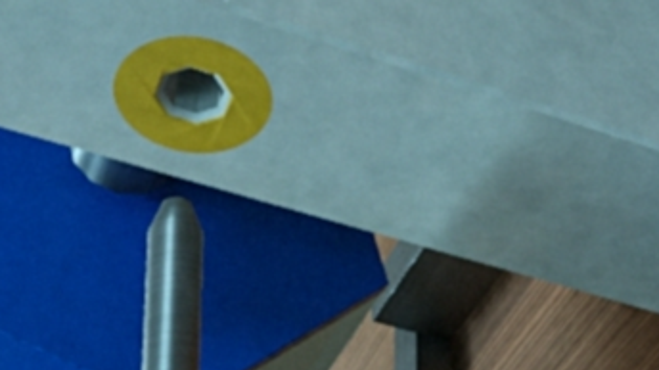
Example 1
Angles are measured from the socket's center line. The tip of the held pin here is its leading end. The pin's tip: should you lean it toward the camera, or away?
away
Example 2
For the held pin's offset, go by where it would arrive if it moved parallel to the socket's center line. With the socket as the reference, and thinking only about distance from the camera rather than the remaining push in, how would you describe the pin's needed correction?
Further from the camera
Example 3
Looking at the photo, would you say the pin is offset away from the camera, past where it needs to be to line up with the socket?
No
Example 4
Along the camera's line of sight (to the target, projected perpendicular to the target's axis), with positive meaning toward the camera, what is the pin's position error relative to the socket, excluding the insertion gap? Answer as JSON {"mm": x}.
{"mm": 7.8}
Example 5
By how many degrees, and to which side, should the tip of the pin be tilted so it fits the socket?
4° to the right
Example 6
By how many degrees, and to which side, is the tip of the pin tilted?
4° to the left
